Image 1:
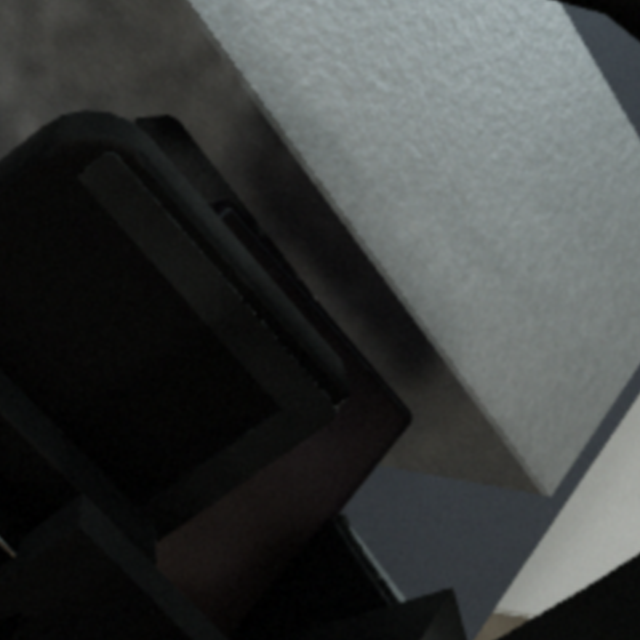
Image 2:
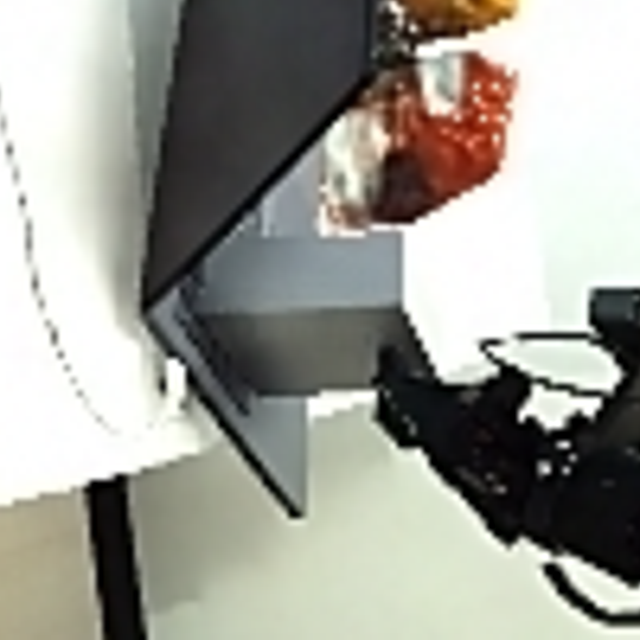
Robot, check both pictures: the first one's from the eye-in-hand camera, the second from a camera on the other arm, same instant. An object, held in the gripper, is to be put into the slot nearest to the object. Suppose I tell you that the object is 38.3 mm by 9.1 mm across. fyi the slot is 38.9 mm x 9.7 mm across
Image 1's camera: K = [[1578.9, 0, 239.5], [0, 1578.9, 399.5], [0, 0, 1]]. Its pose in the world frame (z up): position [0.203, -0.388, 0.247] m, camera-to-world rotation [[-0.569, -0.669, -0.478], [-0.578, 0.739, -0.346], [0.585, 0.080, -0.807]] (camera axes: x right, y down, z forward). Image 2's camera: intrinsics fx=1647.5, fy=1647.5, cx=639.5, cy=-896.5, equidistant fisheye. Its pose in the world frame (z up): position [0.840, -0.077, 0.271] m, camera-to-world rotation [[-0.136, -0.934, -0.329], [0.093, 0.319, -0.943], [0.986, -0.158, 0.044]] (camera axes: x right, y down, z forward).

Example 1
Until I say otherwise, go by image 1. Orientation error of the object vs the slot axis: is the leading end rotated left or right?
right
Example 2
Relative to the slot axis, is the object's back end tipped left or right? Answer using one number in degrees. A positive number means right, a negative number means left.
-2.0
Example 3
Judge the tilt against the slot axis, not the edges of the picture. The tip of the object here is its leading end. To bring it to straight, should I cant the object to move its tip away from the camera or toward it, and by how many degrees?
Tip away from the camera, 3.3°
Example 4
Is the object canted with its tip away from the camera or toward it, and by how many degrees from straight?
Tip toward the camera, 3.3°
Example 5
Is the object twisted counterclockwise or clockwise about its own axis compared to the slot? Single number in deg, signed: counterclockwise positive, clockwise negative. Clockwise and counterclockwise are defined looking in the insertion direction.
+6.4
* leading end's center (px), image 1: (310, 309)
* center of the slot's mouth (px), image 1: (244, 235)
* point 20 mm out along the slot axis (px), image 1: (146, 354)
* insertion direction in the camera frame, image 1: [0.58, -0.74, 0.35]
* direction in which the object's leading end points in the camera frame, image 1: [0.62, -0.73, 0.29]
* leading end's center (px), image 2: (401, 364)
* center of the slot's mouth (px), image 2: (381, 351)
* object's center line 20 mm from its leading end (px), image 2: (399, 399)
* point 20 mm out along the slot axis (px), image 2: (380, 386)
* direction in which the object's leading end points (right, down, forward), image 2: [-0.03, -0.33, 0.95]
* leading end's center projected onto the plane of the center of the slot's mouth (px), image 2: (401, 359)
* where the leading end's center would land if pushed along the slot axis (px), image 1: (324, 291)
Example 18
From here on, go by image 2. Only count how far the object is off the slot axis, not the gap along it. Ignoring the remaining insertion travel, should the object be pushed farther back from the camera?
No.
